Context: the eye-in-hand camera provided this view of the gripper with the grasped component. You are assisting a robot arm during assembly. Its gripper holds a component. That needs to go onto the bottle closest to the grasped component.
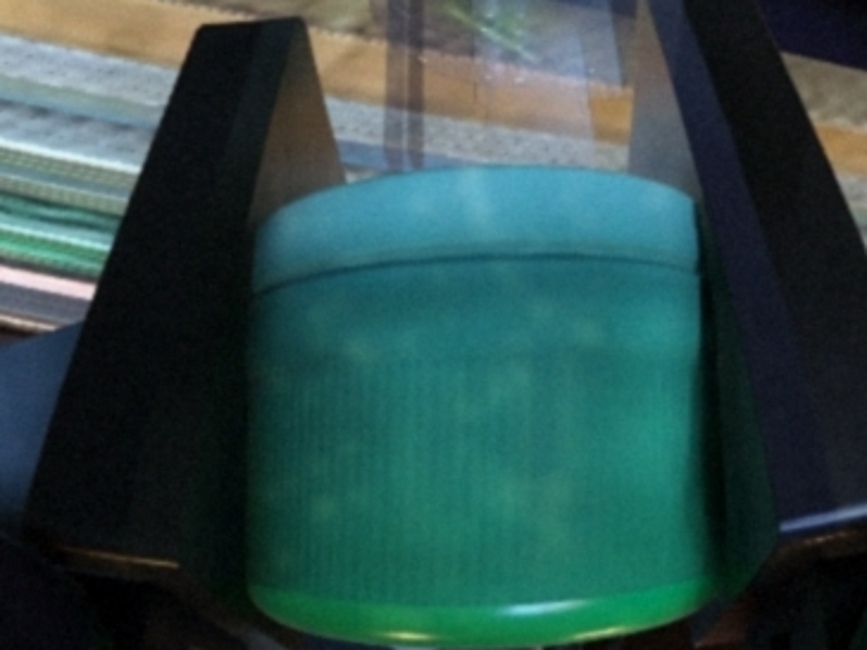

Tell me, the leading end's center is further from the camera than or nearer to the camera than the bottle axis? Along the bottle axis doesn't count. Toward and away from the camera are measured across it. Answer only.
nearer

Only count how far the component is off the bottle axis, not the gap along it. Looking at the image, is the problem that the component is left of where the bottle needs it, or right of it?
It's left of it.

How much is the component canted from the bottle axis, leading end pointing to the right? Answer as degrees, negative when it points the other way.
0.0

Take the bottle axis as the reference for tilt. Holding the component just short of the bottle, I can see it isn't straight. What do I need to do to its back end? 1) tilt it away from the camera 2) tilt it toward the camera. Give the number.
2

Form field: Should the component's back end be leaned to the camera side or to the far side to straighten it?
The back end should be leaned 4.2° to the camera side.
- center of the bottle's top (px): [549, 170]
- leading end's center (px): [481, 248]
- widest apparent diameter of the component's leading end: 455 px
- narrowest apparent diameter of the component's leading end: 139 px
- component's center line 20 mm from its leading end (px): [487, 604]
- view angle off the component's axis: 73.0 degrees
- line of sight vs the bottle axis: 63.8 degrees
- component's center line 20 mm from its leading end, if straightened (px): [486, 606]
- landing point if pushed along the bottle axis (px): [478, 162]
